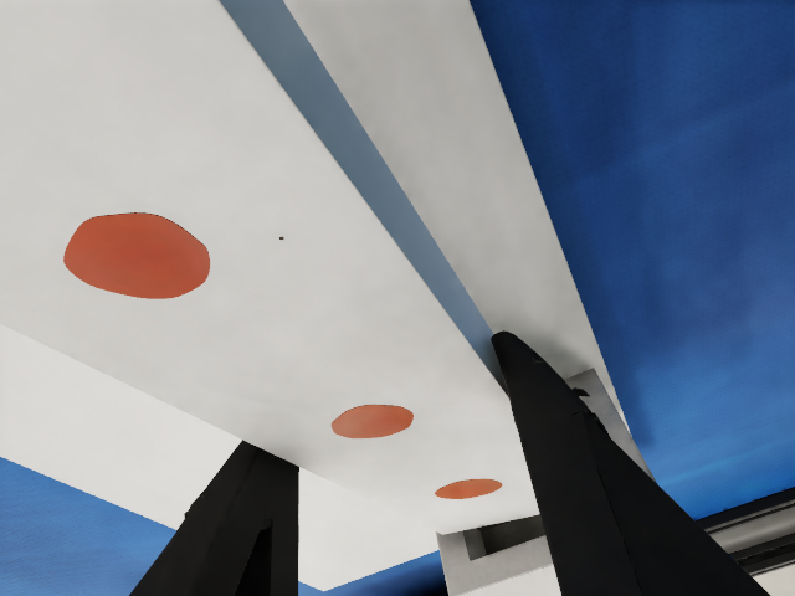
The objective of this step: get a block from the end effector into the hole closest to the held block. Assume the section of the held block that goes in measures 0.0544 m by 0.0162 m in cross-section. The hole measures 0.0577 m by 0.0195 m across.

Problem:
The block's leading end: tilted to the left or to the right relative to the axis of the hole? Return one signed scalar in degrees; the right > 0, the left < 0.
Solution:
-0.7

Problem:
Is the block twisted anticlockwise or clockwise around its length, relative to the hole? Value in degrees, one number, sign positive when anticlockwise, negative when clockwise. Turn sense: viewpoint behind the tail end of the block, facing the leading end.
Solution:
-7.3

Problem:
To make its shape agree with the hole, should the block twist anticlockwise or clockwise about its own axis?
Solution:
Anticlockwise

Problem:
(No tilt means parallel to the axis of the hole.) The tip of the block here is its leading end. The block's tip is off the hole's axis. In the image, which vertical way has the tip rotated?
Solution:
Up

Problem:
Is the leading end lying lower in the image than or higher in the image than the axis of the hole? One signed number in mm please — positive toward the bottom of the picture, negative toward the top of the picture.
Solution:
-3.3

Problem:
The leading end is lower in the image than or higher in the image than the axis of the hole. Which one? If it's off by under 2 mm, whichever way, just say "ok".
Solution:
Higher

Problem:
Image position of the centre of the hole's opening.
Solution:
(533, 510)

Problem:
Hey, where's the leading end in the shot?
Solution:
(507, 497)

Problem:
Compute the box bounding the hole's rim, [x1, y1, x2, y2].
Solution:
[457, 459, 620, 561]

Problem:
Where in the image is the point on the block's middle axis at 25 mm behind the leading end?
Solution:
(487, 481)

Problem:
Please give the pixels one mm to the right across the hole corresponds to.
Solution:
2.7

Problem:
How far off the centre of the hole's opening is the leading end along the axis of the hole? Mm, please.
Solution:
7.3 mm

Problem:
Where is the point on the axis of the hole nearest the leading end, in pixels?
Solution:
(528, 503)

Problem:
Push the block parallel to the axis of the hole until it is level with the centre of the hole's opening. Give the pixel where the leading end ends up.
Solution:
(513, 504)
